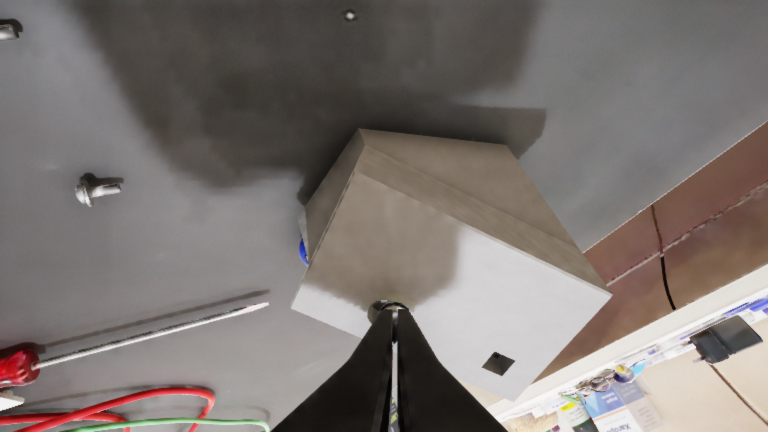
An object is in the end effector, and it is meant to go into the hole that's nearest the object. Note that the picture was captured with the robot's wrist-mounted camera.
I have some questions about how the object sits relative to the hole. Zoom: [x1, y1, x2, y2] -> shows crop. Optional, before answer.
[350, 280, 450, 380]
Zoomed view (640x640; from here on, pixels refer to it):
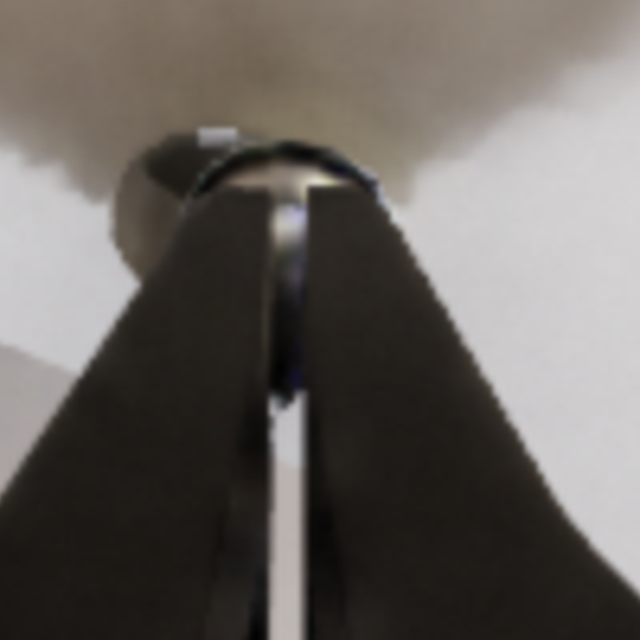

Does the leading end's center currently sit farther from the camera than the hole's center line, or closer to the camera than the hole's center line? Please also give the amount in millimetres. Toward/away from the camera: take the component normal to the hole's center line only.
Closer, 2.5 mm

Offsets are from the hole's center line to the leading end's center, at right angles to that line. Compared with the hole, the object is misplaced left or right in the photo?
Right

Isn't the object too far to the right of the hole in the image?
Yes
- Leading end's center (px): (290, 213)
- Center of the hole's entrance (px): (223, 223)
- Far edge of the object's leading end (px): (282, 301)
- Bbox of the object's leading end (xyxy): [184, 124, 398, 300]
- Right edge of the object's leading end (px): (399, 224)
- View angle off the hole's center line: 39°
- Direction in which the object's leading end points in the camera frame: [0.08, -0.40, 0.91]
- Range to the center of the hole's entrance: 12.5 cm
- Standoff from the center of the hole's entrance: 1.9 mm
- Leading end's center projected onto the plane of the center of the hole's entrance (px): (292, 188)
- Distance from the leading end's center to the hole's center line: 4.0 mm
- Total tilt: 1°
